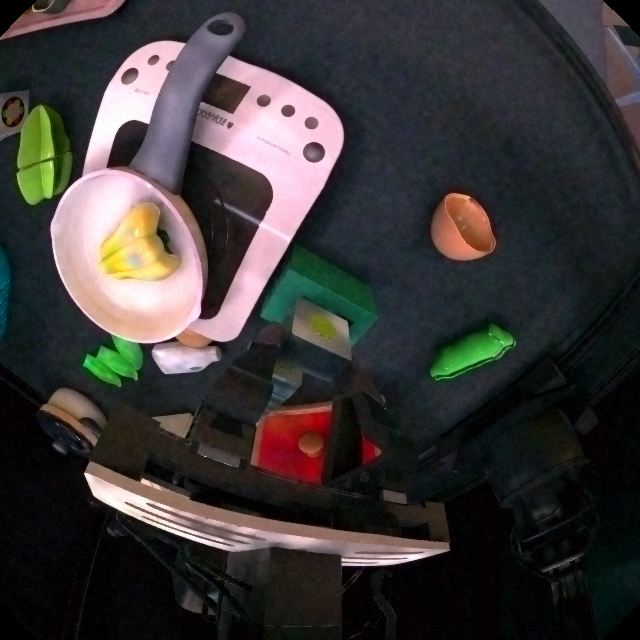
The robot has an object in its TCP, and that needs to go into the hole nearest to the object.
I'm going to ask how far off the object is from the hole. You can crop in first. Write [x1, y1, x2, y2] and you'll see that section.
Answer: [220, 230, 380, 390]
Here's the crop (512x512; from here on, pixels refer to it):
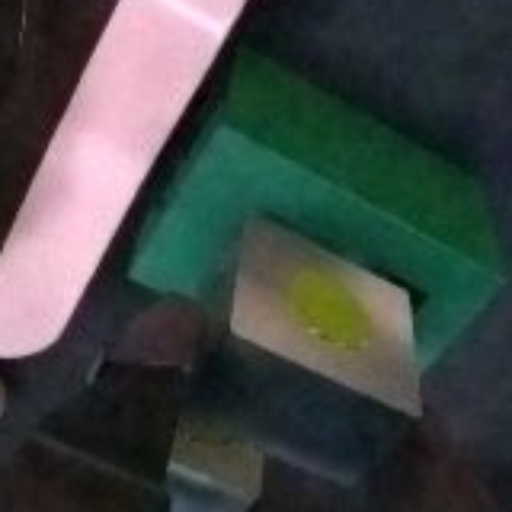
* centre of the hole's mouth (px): [321, 292]
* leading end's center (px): [302, 289]
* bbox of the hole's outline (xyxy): [211, 208, 431, 366]
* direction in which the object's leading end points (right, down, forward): [0.01, -0.59, 0.81]
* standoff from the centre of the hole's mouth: 3 mm
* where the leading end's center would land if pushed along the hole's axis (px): [302, 281]

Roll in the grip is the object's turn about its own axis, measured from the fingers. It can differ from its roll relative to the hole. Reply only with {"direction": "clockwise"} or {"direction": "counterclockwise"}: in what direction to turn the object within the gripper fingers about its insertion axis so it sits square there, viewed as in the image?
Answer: {"direction": "clockwise"}

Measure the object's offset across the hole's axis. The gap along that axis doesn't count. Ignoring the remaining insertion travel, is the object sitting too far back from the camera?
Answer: No.

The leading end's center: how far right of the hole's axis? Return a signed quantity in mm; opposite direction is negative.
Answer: -4

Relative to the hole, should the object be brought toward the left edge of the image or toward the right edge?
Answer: It should be brought toward the right edge.

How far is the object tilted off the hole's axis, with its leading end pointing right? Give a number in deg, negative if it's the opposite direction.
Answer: 0

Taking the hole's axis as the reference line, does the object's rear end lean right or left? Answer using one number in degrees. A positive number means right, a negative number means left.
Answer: 0
